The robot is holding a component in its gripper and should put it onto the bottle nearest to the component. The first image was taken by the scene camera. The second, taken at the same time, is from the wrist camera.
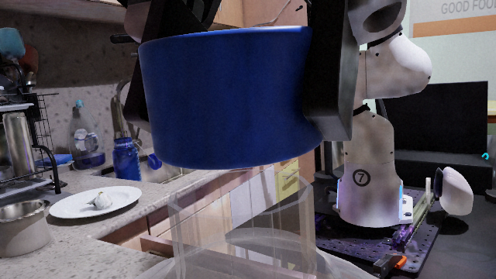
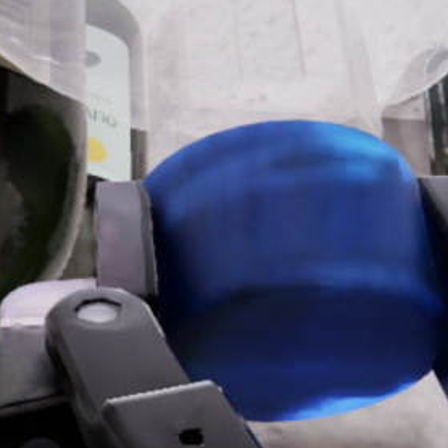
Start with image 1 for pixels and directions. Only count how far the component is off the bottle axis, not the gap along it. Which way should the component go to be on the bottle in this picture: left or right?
left
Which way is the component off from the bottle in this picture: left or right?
right
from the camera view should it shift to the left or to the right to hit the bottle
to the left
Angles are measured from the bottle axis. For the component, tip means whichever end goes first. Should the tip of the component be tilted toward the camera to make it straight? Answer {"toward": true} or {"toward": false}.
{"toward": true}
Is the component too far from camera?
Yes
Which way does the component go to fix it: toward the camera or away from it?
Toward the camera, 2.3 mm.
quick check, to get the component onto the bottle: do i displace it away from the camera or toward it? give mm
toward the camera, 2.3 mm
